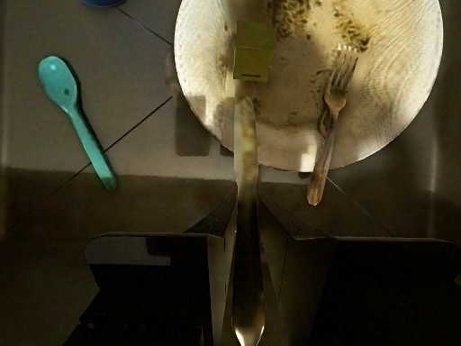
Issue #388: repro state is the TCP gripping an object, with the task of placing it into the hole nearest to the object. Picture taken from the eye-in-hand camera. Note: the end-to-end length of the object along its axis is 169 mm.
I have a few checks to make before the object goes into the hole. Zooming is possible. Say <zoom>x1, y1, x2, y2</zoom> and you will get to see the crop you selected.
<zoom>200, 50, 310, 160</zoom>
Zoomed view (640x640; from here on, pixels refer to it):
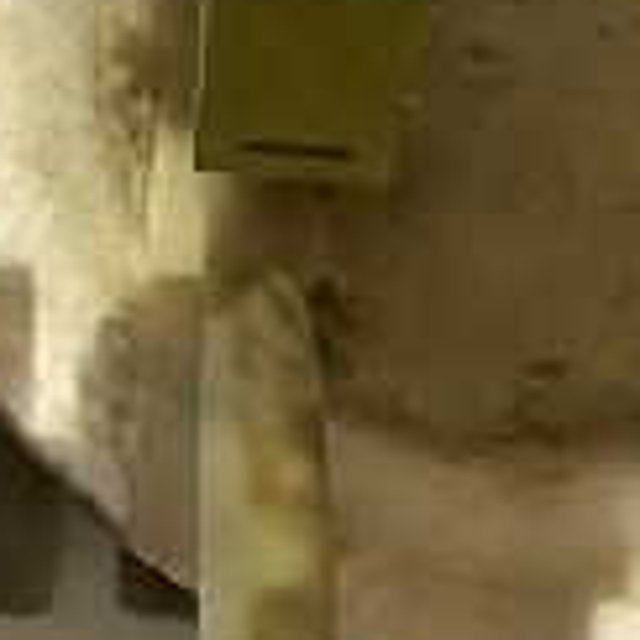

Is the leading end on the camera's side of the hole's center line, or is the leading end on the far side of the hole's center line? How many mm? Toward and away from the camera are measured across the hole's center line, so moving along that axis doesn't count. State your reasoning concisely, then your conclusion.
Leading end at (258, 264), hole at (297, 150)
Gap along the axis ≈ 23.8 mm
Pushed straight in, it lands at (257, 162)
Its miss has a component of 8.5 px away from the camera
Scale that way ≈ 5.67 px/mm
Offset = 8.5 / 5.67 = 1.5 mm
Final answer: 1.5 mm to the far side
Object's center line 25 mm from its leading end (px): (259, 387)
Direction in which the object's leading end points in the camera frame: [0.03, -0.91, 0.41]
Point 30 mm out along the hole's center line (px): (301, 282)
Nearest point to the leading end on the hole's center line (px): (300, 253)
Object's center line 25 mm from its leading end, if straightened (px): (258, 386)
